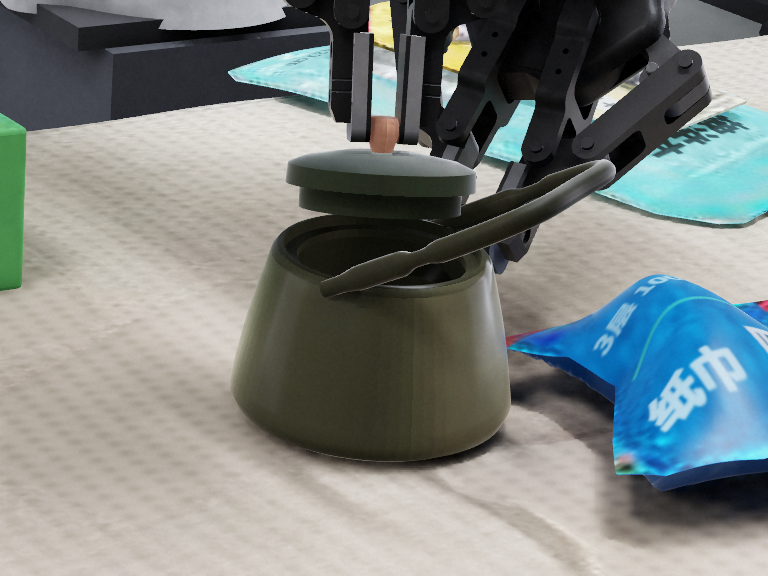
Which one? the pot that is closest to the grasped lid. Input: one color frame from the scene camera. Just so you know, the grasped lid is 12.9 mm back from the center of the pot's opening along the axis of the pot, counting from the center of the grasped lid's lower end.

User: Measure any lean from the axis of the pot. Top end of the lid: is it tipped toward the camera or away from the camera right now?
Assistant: away
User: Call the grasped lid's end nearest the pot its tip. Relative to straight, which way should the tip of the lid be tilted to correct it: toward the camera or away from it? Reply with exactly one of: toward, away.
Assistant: away
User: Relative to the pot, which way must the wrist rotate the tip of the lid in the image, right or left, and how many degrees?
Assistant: Left, 2 degrees
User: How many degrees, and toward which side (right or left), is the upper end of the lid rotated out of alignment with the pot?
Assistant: 2° to the left
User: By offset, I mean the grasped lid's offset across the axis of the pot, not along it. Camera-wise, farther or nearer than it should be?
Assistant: Farther
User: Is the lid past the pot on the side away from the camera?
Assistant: Yes
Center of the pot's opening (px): (382, 248)
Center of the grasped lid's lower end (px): (379, 209)
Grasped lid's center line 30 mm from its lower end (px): (384, 123)
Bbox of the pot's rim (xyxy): [284, 214, 481, 285]
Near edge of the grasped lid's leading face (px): (378, 218)
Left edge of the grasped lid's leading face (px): (298, 205)
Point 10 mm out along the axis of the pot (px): (385, 221)
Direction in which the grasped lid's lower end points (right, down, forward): [-0.06, 0.99, 0.13]
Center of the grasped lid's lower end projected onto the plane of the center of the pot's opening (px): (376, 244)
